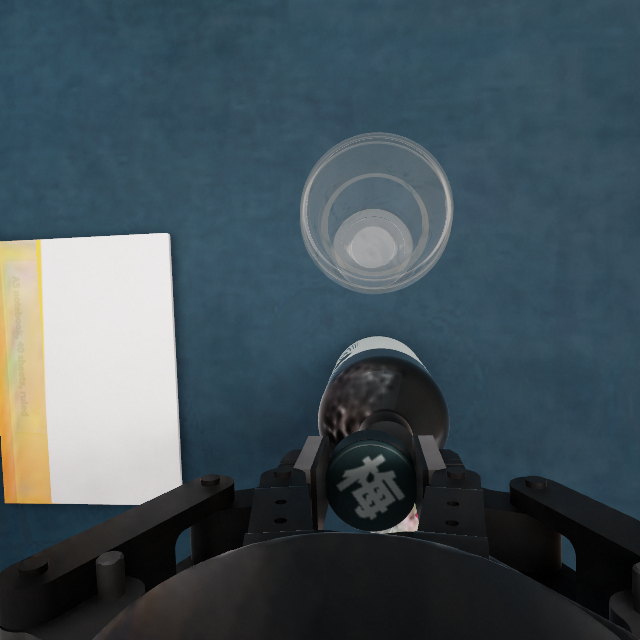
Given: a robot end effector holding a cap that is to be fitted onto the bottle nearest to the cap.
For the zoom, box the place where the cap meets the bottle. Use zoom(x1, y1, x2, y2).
zoom(290, 390, 450, 550)
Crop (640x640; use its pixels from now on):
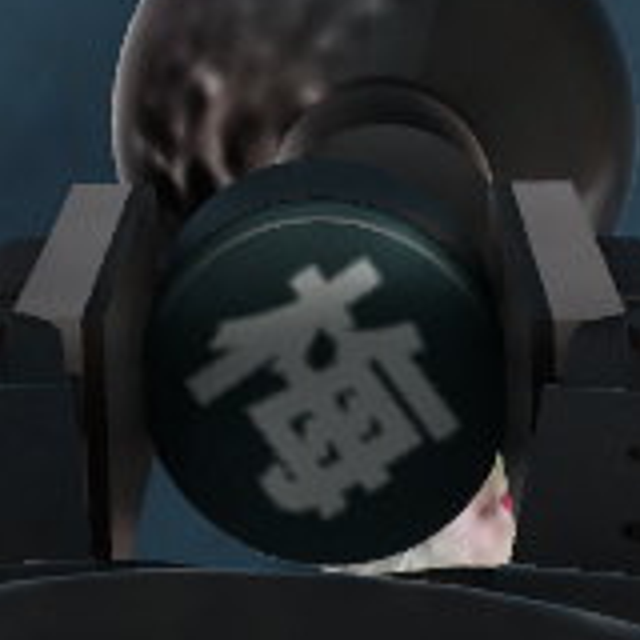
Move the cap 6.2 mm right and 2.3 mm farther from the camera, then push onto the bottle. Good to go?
Yes. It's already straight, so go ahead.
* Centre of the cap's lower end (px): (324, 327)
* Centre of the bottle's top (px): (386, 241)
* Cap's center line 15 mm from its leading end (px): (323, 387)
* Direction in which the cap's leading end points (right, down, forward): [0.10, -0.03, 0.99]
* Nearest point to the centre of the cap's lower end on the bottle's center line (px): (398, 351)
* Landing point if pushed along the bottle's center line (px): (323, 222)
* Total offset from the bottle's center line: 6.6 mm
